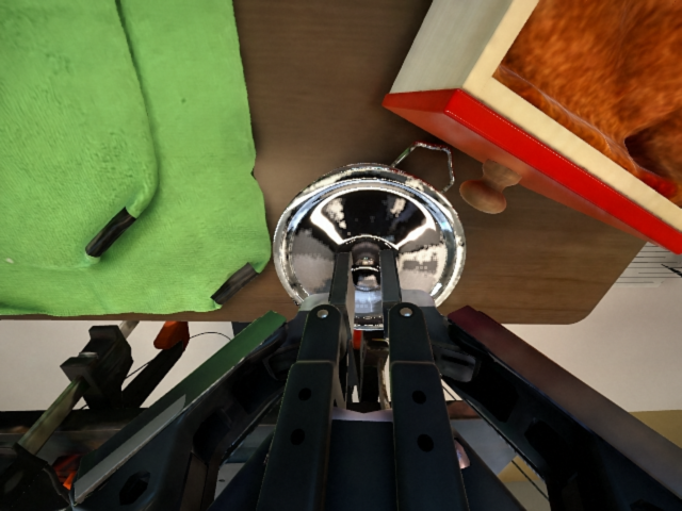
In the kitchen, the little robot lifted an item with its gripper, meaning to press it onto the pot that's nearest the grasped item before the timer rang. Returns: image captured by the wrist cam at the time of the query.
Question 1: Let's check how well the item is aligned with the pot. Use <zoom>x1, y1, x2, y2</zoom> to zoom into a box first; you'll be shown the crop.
<zoom>160, 20, 520, 380</zoom>
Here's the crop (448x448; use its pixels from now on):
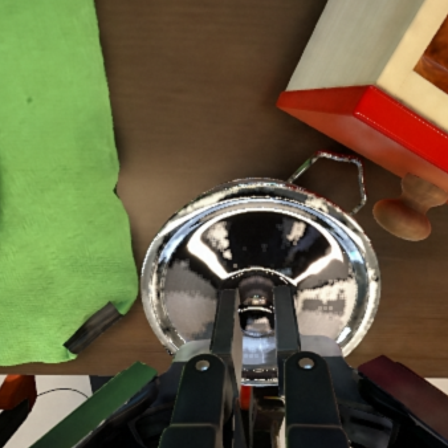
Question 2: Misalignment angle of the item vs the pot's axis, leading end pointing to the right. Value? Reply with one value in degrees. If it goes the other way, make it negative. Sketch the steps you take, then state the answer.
Leading end at (256, 301)
10 mm back along its center line: (256, 315)
If it were straight, that would be at (259, 315)
The difference has a component of 3.3 px to the left
At about 2.53 px/mm, that's 3.3 / 2.53 = 1.3 mm
Its back end leans asin(1.3 / 10) = 7° that way, so its leading end points to the right
Final answer: 7
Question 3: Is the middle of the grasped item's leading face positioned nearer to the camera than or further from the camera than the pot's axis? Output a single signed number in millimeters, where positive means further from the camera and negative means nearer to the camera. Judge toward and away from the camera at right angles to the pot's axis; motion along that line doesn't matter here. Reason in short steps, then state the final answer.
Leading end at (256, 301), pot at (252, 277)
Gap along the axis ≈ 31.4 mm
Pushed straight on, it lands at (248, 267)
Its miss has a component of 10.4 px nearer to the camera
Scale that way ≈ 1.71 px/mm
Offset = 10.4 / 1.71 = 6.1 mm
Final answer: -6.1
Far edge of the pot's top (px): (269, 347)
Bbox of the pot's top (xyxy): [155, 177, 347, 350]
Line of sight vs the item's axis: 34°
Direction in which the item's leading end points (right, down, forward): [0.08, -0.53, 0.84]
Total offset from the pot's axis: 6.2 mm
